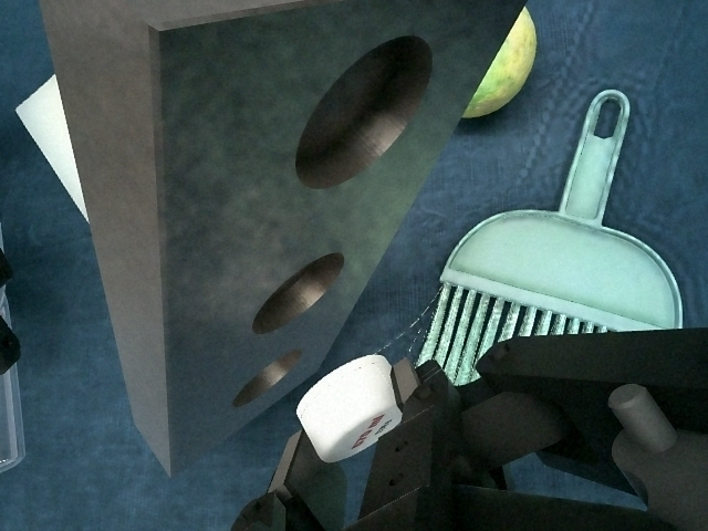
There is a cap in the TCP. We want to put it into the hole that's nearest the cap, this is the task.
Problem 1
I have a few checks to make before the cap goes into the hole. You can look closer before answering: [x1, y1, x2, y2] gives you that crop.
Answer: [130, 140, 450, 460]
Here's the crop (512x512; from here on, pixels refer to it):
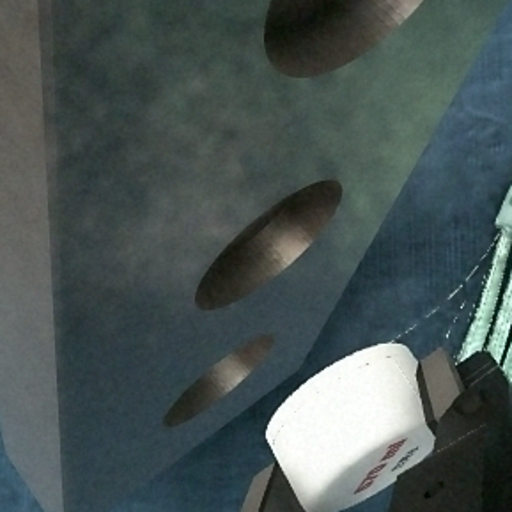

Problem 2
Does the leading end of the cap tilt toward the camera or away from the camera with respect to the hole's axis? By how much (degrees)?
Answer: away, 14°

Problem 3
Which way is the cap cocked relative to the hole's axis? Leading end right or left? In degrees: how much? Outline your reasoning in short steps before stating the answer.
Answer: Leading end at (338, 393)
10 mm back along its center line: (364, 436)
If it were straight, that would be at (371, 433)
The difference has a component of 7.0 px left
At about 5.31 px/mm, that's 7.0 / 5.31 = 1.3 mm
Its tail end leans asin(1.3 / 10) = 7° that way, so its leading end points right
=> right, 7°

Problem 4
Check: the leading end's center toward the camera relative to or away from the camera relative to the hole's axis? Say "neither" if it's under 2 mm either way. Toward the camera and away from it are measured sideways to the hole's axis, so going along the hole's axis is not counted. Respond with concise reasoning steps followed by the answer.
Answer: Leading end at (338, 393), hole at (271, 246)
Gap along the axis ≈ 29.1 mm
Pushed straight in, it lands at (247, 284)
Its miss has a component of 13.4 px away from the camera
Scale that way ≈ 1.45 px/mm
Offset = 13.4 / 1.45 = 9.2 mm
=> away
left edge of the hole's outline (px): (198, 308)
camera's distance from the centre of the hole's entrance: 15.4 cm
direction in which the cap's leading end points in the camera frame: [-0.51, -0.69, 0.51]
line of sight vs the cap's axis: 70°
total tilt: 16°
